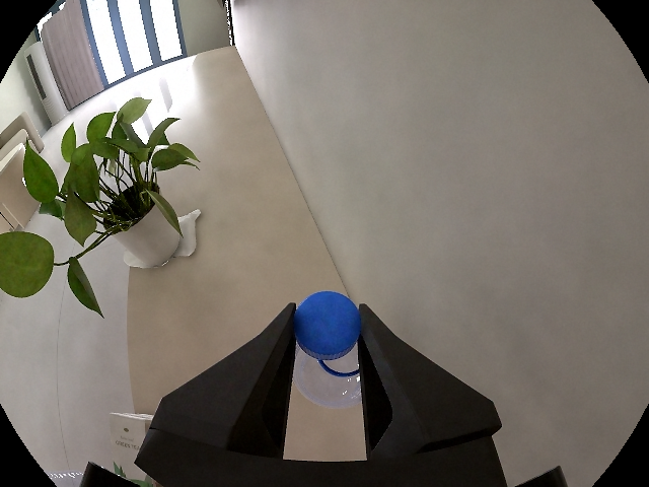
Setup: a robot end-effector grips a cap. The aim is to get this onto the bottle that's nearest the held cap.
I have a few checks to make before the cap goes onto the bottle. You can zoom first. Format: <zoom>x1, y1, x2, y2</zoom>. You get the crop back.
<zoom>240, 230, 410, 400</zoom>
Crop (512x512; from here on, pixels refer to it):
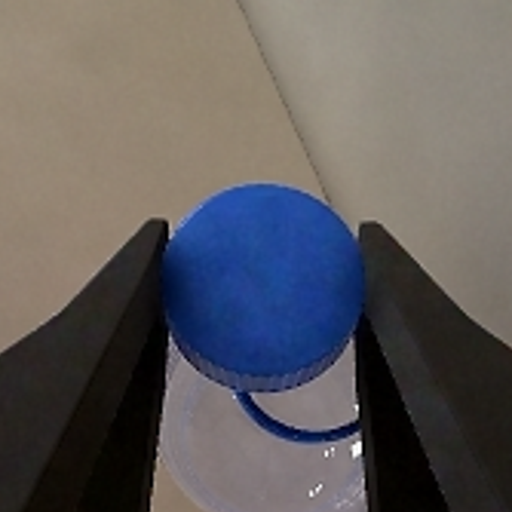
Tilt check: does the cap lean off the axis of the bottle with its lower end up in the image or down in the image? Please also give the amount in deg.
0°
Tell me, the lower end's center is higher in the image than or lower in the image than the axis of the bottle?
Higher
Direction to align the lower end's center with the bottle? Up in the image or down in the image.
Down
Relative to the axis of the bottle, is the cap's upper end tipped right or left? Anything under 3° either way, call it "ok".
ok
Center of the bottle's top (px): (322, 344)
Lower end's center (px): (261, 298)
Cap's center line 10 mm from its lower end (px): (263, 280)
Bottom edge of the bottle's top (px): (324, 424)
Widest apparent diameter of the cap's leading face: 194 px
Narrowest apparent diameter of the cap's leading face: 183 px
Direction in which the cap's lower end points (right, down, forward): [-0.01, 0.58, 0.82]
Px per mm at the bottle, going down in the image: 6.1
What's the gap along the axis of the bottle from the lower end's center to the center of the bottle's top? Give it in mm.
Hard to tell when looking along the axis: about 0 to 14 mm. A side view would help.
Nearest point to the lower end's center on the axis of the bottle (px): (326, 335)
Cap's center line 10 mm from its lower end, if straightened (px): (264, 279)
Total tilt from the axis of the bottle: 1°
